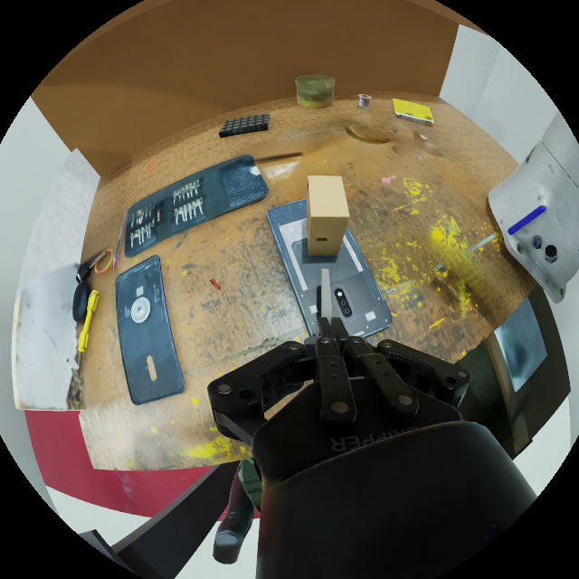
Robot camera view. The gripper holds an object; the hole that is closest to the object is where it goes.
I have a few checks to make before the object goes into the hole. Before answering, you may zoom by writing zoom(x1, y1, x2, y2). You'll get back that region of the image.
zoom(290, 210, 390, 310)
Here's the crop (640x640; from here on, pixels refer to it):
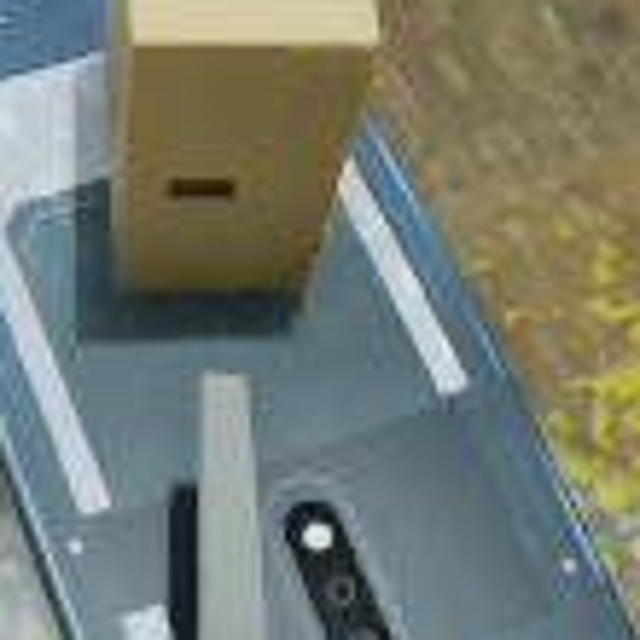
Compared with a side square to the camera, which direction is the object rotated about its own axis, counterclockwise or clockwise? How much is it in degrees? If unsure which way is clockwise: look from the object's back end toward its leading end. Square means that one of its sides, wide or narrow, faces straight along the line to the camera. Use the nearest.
Can't tell exactly from this view: probably between 35° clockwise and 12° counterclockwise. I'd look again from closer, or from another side.
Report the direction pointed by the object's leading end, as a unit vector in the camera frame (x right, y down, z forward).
[0.02, -0.95, 0.31]
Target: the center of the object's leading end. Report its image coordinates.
(222, 376)
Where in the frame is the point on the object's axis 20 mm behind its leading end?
(228, 521)
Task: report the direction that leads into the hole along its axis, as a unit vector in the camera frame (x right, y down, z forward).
[0.00, -0.94, 0.35]
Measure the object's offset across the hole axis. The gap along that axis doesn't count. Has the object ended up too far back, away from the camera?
Yes
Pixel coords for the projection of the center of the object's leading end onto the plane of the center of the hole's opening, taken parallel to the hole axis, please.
(207, 197)
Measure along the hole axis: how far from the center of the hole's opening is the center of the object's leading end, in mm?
28.0 mm
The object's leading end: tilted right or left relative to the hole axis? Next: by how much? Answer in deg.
1° right
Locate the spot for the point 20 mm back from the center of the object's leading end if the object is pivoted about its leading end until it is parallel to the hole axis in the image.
(232, 519)
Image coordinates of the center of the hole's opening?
(202, 189)
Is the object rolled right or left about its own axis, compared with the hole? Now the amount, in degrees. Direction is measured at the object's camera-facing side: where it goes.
Unclear from this view: probably between 2° left and 45° right. I'd look again from closer, or from another side.
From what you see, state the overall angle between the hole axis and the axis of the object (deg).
3
